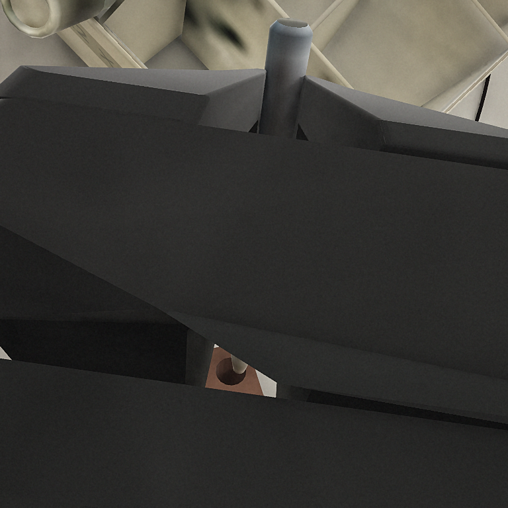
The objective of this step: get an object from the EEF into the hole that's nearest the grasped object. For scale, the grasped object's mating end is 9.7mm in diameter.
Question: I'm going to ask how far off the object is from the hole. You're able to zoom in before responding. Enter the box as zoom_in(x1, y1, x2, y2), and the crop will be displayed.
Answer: zoom_in(190, 320, 290, 420)
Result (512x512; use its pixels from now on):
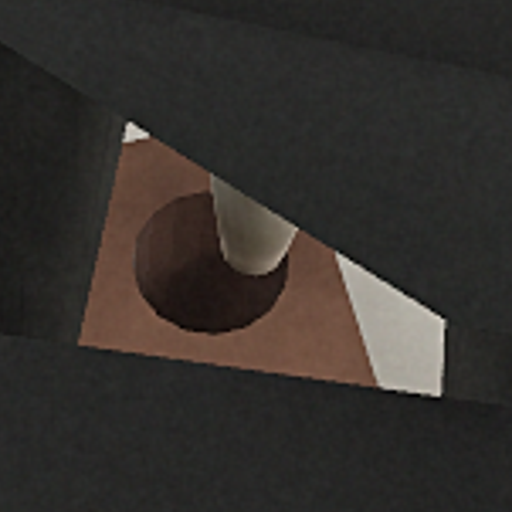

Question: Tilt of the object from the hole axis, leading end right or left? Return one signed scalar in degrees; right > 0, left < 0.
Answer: -0.2

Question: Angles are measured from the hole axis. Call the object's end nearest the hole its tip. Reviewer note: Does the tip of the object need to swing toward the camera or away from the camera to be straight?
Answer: The tip needs to swing 5.3° away from the camera.

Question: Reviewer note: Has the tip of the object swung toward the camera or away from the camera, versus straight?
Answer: The tip has swung 5.3° toward the camera.

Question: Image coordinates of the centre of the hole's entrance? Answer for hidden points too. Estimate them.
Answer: (210, 261)

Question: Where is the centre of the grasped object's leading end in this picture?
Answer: (252, 248)

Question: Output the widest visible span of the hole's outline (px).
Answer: 157

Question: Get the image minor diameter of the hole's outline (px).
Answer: 141

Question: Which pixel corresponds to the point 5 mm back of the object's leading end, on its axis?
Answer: (258, 212)

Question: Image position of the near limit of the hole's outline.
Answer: (200, 334)

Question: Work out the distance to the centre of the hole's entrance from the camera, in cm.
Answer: 19.8 cm

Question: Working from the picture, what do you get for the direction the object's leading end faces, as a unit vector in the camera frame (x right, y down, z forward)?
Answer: [-0.11, 0.73, 0.67]

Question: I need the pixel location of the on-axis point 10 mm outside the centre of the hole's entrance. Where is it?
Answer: (218, 200)

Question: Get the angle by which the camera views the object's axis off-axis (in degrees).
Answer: 33.7

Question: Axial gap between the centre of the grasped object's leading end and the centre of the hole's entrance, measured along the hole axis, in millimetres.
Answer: 3 mm

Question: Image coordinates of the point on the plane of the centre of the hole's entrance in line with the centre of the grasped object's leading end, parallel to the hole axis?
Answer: (250, 267)

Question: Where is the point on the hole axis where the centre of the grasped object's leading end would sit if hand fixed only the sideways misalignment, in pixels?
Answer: (213, 242)

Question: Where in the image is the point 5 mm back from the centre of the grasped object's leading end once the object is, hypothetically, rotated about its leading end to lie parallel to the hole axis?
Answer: (257, 217)

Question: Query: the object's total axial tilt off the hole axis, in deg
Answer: 5.3
